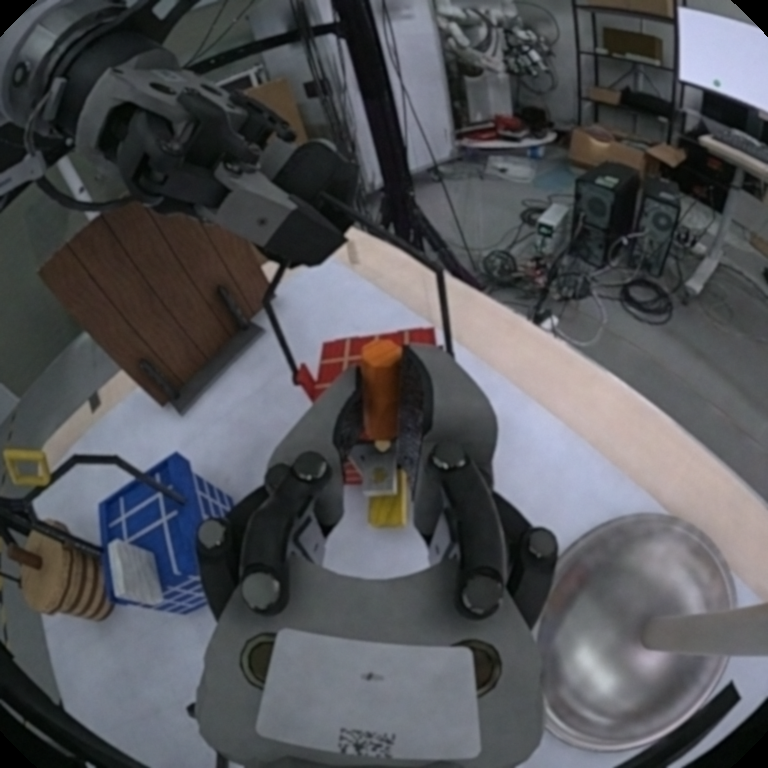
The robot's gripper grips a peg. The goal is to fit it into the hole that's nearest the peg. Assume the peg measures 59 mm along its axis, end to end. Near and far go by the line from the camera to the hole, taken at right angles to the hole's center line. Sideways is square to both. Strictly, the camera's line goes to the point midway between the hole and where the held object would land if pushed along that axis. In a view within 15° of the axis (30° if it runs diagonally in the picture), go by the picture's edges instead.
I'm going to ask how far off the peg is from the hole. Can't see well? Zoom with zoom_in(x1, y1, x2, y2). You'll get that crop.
zoom_in(310, 410, 420, 520)
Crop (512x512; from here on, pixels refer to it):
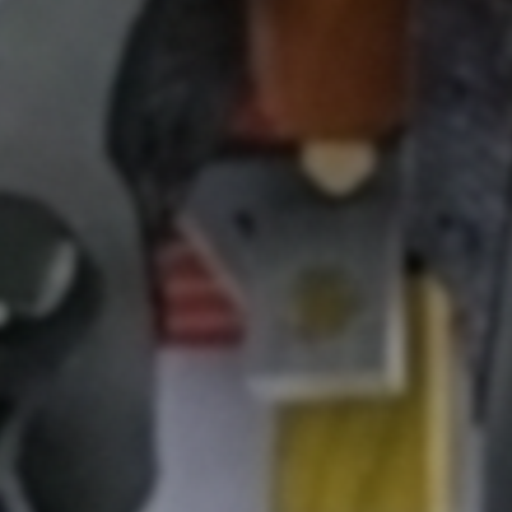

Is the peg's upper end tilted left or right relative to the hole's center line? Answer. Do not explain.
right

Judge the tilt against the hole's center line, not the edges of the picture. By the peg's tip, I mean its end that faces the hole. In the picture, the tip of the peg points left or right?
left

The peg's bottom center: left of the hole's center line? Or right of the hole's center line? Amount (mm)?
7.9 mm right
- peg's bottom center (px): [338, 177]
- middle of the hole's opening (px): [317, 299]
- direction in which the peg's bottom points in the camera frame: [0.00, 0.66, 0.75]
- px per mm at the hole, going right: 9.3
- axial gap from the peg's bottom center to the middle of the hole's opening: 22.6 mm
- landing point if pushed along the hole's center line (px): [383, 268]
